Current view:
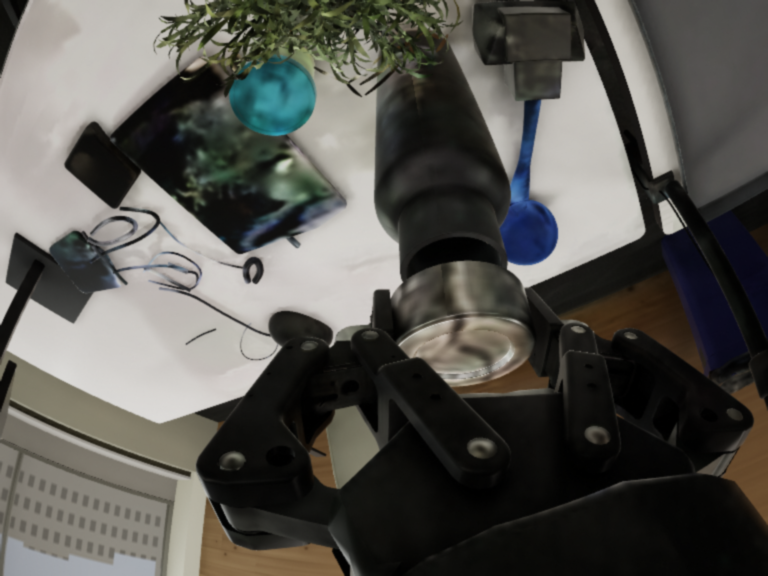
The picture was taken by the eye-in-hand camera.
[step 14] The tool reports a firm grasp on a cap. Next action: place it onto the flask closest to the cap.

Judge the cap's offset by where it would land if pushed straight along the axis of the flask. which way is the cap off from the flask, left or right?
left
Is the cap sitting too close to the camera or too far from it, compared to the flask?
Too close
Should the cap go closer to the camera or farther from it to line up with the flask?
Farther
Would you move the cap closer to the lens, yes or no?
No
